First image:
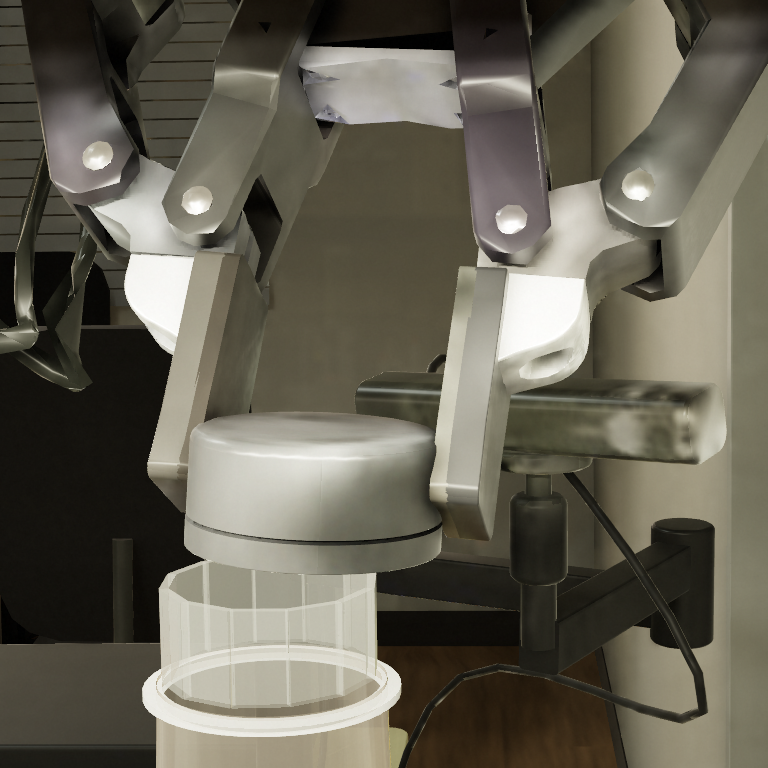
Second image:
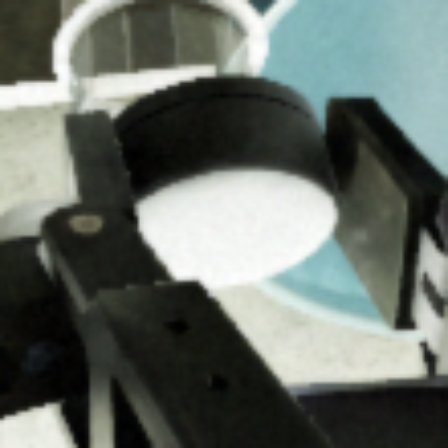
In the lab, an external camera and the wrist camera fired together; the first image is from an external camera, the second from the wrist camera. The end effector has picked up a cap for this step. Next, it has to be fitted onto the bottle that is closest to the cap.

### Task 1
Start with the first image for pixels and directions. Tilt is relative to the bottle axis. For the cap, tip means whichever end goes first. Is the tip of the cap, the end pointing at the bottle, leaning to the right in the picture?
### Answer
No
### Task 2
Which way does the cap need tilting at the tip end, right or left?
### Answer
Right
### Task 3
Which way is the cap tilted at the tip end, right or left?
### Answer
Left
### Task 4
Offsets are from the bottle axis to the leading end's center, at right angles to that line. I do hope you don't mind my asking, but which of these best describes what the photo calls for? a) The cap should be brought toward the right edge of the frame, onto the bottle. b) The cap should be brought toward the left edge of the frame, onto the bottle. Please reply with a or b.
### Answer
b
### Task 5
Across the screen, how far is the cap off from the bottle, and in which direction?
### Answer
7 mm to the right
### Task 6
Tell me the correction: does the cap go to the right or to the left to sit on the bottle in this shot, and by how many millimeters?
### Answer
To the left, 7 millimeters
